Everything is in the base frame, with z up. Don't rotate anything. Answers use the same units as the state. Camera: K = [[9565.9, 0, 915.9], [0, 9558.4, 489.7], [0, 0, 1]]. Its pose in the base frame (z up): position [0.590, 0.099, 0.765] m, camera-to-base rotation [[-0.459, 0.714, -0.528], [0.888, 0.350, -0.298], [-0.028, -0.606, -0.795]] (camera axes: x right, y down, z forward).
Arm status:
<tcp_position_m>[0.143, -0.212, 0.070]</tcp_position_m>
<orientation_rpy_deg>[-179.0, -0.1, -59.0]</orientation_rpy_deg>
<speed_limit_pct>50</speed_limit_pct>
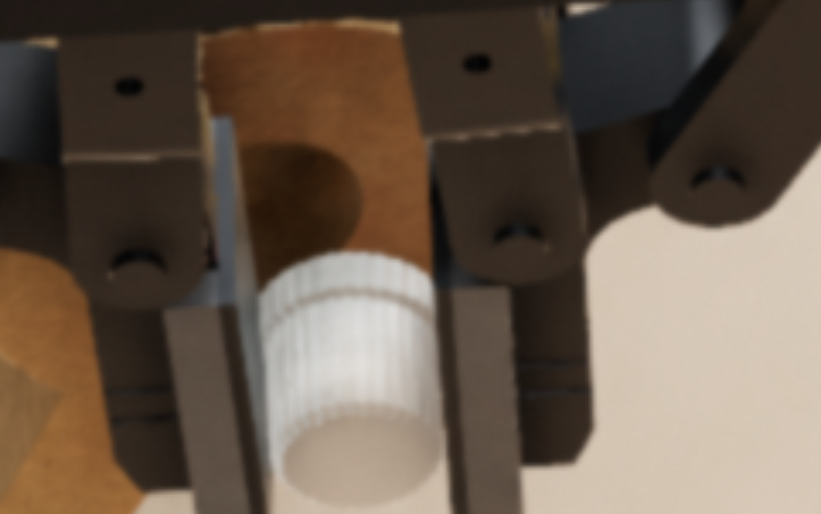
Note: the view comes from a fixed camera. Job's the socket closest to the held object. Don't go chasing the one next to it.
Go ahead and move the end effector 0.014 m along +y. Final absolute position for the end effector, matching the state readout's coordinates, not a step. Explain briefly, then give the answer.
Now at [0.143, -0.212, 0.070]
Move by [0.000, 0.014, 0.000]
x: 0.143 + 0.000 = 0.143
y: -0.212 + 0.014 = -0.198
z: 0.070 + 0.000 = 0.070
Answer: [0.143, -0.198, 0.070]
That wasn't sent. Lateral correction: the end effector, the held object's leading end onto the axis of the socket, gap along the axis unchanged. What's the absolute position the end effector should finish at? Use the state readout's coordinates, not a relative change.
[0.148, -0.217, 0.075]
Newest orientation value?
[-179.0, -0.1, -59.0]
